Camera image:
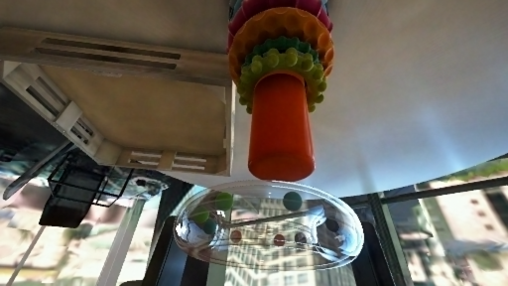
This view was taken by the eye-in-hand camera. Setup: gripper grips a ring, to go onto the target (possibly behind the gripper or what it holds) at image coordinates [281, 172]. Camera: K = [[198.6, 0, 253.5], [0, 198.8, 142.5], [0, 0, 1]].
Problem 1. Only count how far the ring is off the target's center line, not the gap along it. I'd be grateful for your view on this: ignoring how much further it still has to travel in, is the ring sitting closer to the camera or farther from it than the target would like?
closer
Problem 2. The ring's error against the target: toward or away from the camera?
Toward
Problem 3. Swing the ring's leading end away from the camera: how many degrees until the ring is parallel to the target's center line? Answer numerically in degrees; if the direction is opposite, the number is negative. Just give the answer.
-5
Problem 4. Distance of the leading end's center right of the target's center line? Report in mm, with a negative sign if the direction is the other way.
-8
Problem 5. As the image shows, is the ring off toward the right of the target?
No
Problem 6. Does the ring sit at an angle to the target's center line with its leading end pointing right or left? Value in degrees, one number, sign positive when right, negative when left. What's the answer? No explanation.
0
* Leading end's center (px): (265, 212)
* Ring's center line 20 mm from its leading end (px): (265, 256)
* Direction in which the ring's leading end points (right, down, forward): [0.06, -0.78, 0.62]
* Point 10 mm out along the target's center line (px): (281, 188)
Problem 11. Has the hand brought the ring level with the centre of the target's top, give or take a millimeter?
No
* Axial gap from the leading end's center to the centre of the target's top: 25 mm
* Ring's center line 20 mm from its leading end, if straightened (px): (265, 257)
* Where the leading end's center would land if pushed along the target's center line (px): (266, 168)
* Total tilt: 5°
